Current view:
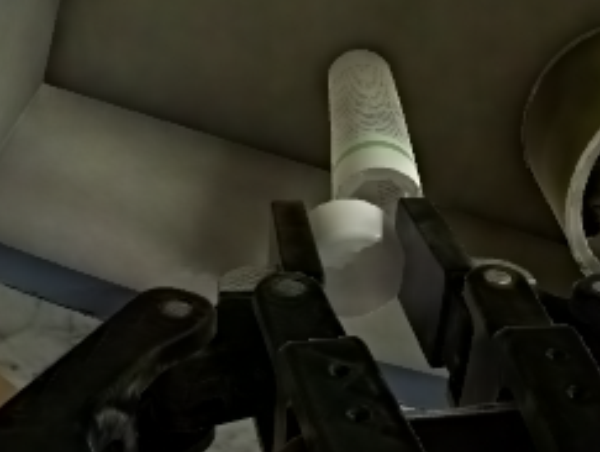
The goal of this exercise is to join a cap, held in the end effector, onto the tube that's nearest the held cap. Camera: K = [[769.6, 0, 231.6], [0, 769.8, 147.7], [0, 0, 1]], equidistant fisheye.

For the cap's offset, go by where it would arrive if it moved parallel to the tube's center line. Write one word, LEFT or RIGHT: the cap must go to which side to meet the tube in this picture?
RIGHT
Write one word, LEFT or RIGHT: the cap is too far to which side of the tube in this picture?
LEFT
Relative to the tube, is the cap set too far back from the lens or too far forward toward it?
Too far forward toward the lens, 3.9 mm.
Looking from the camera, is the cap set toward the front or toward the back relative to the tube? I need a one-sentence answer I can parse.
It is set toward the front.
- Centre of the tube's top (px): (378, 206)
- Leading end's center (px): (344, 243)
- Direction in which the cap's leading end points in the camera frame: [-0.02, -0.43, 0.90]
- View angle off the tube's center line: 30°
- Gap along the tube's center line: 21.7 mm
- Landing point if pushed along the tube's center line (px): (341, 197)
